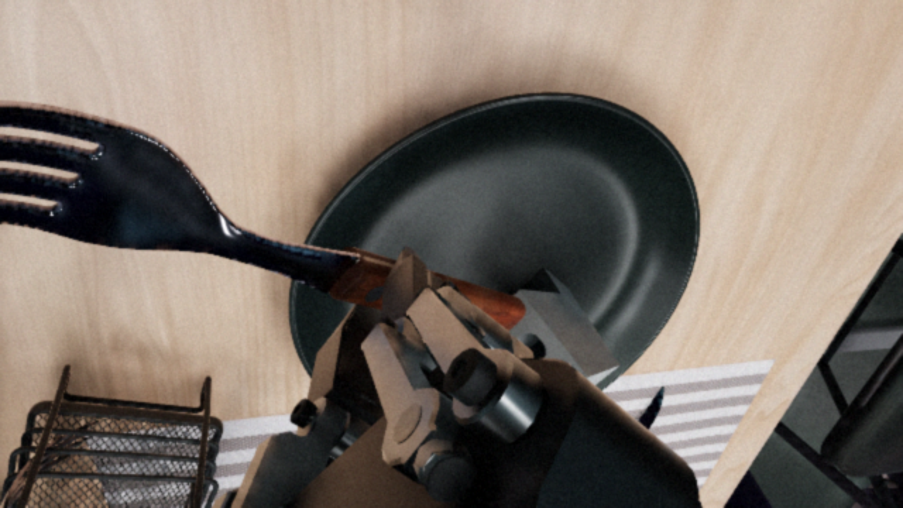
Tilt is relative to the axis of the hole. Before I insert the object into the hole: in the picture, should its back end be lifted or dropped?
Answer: Dropped
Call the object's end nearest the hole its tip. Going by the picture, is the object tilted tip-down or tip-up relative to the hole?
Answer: tip-down
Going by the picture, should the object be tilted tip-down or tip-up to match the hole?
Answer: tip-up
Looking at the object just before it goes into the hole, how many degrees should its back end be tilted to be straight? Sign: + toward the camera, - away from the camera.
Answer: +4°
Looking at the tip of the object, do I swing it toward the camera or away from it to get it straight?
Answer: Away
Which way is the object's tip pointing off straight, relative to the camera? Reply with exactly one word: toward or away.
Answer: toward
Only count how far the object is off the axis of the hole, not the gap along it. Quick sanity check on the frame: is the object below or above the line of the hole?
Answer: Above
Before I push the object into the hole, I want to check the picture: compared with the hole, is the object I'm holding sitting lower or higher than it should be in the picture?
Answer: higher
